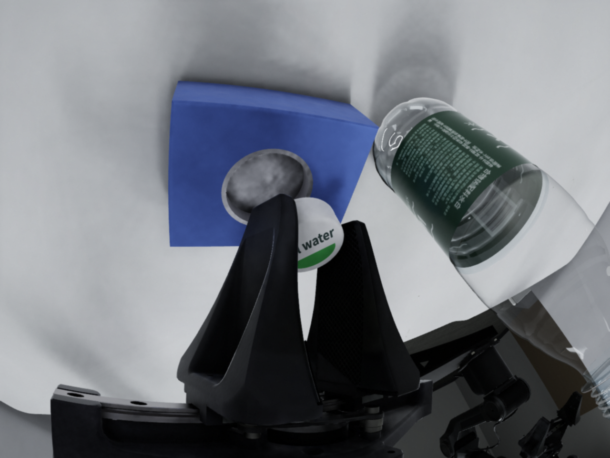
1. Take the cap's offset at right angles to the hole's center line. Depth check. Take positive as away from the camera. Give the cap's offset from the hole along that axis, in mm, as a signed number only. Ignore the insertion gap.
+11.7
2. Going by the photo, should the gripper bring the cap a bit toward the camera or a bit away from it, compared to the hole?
A bit toward the camera, 11.7 mm.
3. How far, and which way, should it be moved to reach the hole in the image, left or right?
6.8 mm left
